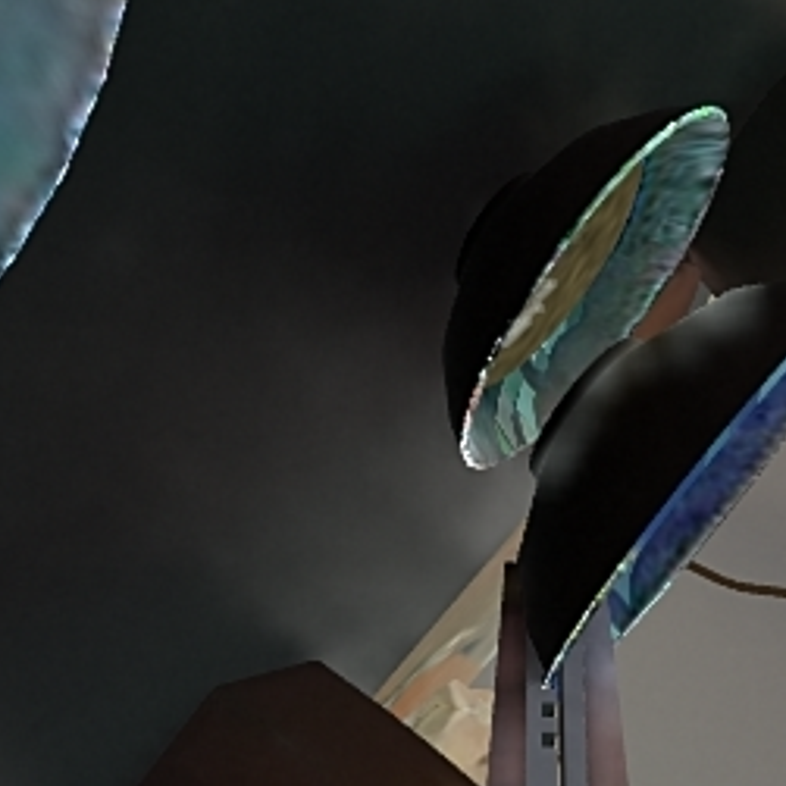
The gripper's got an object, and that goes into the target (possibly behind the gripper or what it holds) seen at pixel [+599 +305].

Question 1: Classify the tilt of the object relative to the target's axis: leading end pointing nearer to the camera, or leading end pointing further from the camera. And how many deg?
further, 4°
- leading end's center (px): (584, 407)
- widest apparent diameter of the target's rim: 411 px
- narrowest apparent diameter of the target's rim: 102 px
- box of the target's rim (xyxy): [471, 122, 722, 462]
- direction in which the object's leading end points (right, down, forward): [-0.75, -0.61, 0.27]
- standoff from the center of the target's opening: 16.3 mm
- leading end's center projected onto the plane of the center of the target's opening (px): (512, 353)
